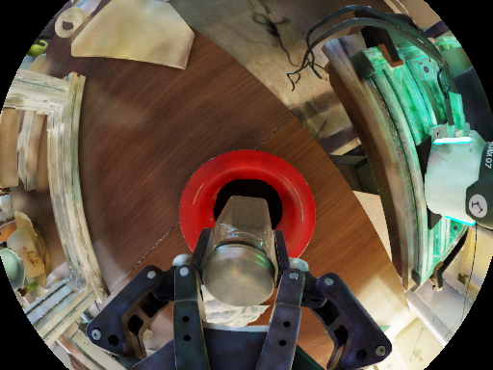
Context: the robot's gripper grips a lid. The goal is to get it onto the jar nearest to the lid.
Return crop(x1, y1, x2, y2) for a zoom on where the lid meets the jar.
crop(200, 210, 300, 310)
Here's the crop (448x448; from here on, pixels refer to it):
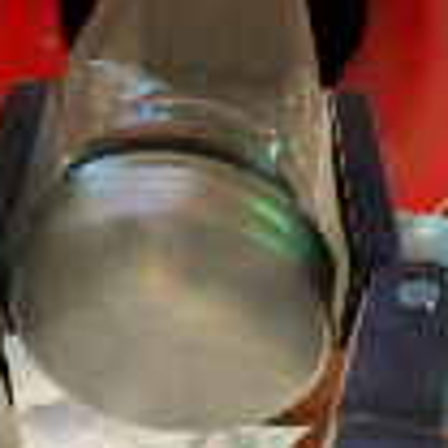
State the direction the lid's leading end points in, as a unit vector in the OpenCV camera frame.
[0.04, -0.26, 0.97]
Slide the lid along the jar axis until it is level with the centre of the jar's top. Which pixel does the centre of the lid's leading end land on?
(181, 264)
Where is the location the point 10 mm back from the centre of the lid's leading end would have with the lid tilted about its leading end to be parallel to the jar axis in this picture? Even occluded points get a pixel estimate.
(174, 324)
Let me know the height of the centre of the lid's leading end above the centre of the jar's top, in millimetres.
4 mm
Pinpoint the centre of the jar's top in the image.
(177, 261)
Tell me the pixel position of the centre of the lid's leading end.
(179, 280)
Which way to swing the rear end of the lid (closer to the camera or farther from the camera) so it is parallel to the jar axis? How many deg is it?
closer, 6 degrees
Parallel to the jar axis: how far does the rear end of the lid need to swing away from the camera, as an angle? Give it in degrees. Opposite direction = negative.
-6
